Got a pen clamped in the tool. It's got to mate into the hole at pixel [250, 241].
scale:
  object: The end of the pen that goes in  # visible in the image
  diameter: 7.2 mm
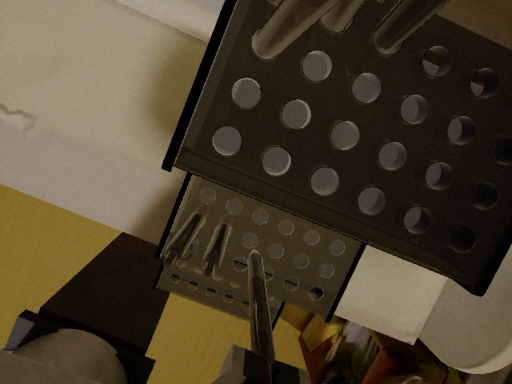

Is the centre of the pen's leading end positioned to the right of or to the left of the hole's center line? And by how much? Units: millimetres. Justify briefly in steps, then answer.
Leading end at (254,251), hole at (250,241)
Gap along the axis ≈ 0.9 mm
Pushed straight in, it lands at (254,251)
Its miss has a component of 2.6 px to the right
Scale that way ≈ 1.37 px/mm
Offset = 2.6 / 1.37 = 1.9 mm
Answer: 1.9 mm right
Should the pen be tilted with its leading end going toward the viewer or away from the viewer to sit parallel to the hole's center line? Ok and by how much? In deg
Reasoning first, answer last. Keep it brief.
If it were straight, the pen would be seen about 18° from end-on
It's seen about 21° from end-on
Its back end leans 21 - 18 = 3° away from the viewer, so its leading end points toward the viewer
Answer: 3° away
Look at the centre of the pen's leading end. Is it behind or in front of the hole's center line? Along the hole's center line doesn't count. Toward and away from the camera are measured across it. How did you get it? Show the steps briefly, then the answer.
Leading end at (254,251), hole at (250,241)
Gap along the axis ≈ 0.9 mm
Pushed straight in, it lands at (254,251)
Its miss has a component of 10.5 px away from the viewer
Scale that way ≈ 1.33 px/mm
Offset = 10.5 / 1.33 = 7.9 mm
Answer: Behind
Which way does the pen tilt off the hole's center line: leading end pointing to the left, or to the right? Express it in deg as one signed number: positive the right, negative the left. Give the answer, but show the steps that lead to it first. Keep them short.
Leading end at (254,251)
50 mm back along its center line: (256,281)
If it were straight, that would be at (257,276)
The difference has a component of 1.5 px to the left
At about 1.64 px/mm, that's 1.5 / 1.64 = 0.9 mm
Its back end leans asin(0.9 / 50) = 1° that way, so its leading end points to the right
Answer: +1
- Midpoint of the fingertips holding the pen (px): (263,366)
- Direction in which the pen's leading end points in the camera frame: [-0.04, -0.22, 0.97]
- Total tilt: 4°
